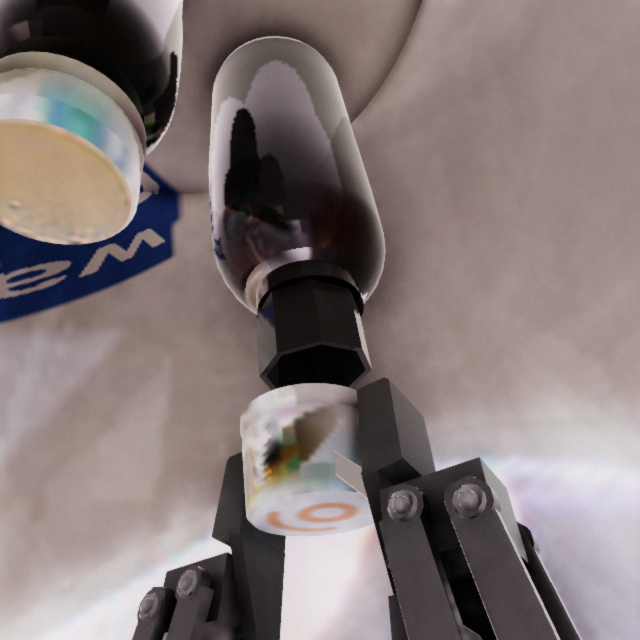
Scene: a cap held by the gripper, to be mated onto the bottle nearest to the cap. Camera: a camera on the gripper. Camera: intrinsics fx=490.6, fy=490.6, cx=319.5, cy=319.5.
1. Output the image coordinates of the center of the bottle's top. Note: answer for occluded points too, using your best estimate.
(316,373)

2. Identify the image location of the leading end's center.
(311,419)

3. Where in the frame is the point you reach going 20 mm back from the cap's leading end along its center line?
(319,510)

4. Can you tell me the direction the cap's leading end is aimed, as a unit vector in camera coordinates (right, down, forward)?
[-0.09, -0.77, 0.63]

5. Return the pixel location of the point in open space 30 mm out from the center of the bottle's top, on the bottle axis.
(334,503)

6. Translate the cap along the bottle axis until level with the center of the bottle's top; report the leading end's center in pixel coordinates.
(305,378)

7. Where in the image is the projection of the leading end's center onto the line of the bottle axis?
(322,414)

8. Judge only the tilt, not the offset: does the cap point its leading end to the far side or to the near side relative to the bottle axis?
far side

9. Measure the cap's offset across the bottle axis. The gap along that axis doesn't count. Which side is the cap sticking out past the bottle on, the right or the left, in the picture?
left

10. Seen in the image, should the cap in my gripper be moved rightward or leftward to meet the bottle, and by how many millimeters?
Rightward, 3 mm

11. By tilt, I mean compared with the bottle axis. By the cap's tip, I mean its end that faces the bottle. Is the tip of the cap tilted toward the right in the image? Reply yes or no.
yes

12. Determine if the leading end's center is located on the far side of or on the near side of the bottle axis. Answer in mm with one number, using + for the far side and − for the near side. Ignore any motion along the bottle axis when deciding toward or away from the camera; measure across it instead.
2

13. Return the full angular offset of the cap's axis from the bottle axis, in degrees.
3 degrees
